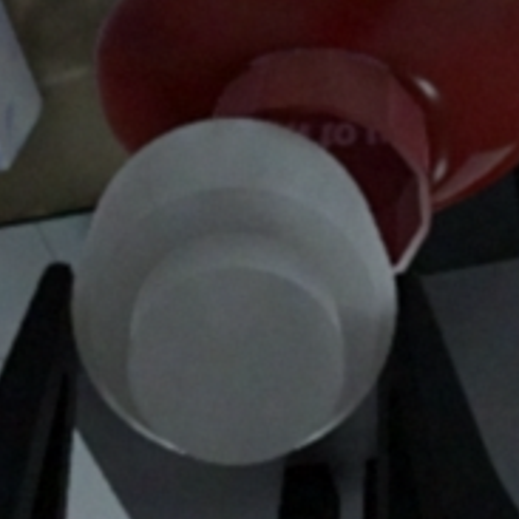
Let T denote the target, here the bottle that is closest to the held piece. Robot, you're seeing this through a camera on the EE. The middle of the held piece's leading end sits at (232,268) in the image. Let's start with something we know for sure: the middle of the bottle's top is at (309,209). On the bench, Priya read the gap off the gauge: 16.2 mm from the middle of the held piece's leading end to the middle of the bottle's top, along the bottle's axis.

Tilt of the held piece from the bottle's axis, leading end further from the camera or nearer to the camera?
Further

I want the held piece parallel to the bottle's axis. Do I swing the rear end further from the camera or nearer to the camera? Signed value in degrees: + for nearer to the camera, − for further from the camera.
-19

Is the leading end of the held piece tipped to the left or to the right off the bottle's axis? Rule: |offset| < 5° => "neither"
Left
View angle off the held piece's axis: 22°
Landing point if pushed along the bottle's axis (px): (246,207)

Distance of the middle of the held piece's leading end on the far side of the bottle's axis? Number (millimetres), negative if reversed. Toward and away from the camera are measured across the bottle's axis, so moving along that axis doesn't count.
2

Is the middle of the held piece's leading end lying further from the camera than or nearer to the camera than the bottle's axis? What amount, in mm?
2 mm further
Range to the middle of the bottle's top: 15.4 cm

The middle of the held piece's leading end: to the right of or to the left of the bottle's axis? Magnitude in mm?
10 mm left
